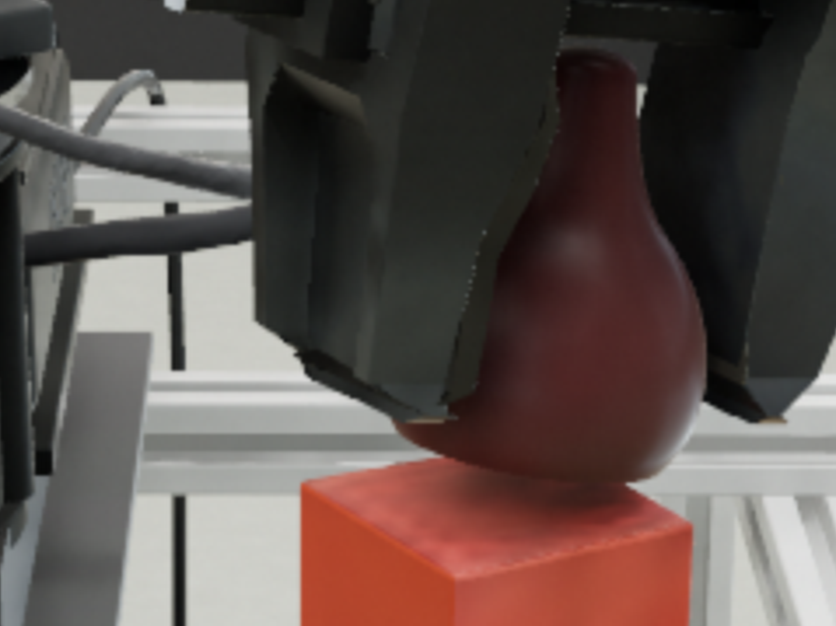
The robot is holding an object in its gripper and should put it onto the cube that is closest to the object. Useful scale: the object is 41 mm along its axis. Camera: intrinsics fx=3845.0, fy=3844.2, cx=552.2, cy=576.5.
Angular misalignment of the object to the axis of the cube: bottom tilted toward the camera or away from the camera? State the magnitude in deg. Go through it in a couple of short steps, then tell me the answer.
If it were straight, the object would be seen about 70° from end-on
It's seen about 77° from end-on
Its rear end leans 77 - 70 = 7° away from the camera, so its bottom points toward the camera
=> Toward, 7°

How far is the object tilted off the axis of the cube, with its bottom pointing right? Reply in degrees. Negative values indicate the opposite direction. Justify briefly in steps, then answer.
Bottom at [528, 445]
30 mm back along its center line: [577, 153]
If it were straight, that would be at [534, 157]
The difference has a component of 43.4 px right
At about 10.15 px/mm, that's 43.4 / 10.15 = 4.3 mm
Its rear end leans asin(4.3 / 30) = 8° that way, so its bottom points left
=> -8

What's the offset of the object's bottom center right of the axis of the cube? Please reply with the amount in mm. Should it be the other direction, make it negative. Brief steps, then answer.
Bottom at [528, 445], cube at [497, 500]
Gap along the axis ≈ 5.2 mm
Pushed straight on, it lands at [527, 493]
Its miss has a component of 29.8 px right
Scale that way ≈ 9.88 px/mm
Offset = 29.8 / 9.88 = 3.0 mm
=> +3.0
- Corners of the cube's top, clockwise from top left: [296, 479], [543, 432], [702, 521], [446, 574]
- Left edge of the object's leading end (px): [384, 422]
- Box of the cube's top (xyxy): [296, 432, 702, 574]
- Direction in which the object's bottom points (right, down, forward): [-0.16, 0.95, 0.25]
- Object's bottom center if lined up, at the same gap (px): [498, 451]
